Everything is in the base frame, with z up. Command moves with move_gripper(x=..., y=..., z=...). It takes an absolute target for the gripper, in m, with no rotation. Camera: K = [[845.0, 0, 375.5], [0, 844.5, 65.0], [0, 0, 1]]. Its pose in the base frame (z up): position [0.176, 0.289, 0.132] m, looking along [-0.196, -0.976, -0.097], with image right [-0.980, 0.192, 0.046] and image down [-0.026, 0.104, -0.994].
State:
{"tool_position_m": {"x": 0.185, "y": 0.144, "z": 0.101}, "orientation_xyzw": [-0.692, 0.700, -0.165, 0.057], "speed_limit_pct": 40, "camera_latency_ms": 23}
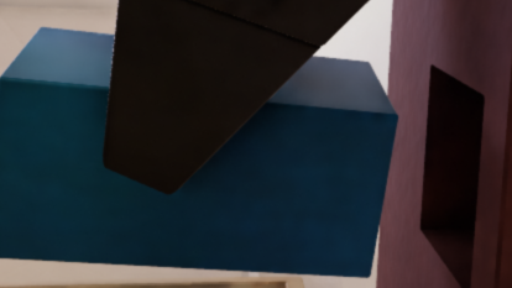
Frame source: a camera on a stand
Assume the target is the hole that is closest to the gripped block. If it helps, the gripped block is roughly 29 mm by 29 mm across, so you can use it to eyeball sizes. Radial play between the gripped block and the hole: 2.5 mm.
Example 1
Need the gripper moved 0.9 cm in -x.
move_gripper(x=0.176, y=0.144, z=0.101)
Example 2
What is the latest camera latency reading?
23 ms
